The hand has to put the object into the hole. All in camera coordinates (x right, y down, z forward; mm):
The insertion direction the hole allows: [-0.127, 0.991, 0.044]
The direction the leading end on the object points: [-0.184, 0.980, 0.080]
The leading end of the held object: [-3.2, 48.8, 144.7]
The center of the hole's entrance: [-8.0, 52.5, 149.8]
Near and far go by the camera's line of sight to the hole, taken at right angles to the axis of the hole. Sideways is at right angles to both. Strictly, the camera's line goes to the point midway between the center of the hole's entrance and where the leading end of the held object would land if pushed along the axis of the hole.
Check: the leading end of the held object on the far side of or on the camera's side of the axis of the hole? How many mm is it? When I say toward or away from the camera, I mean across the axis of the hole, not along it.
Camera's side, 4.9 mm

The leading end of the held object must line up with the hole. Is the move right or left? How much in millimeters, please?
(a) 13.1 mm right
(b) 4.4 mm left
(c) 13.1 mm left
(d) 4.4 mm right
b

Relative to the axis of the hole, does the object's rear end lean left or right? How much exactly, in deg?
Right, 3°

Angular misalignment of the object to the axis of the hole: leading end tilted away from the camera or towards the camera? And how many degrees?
Away, 2°
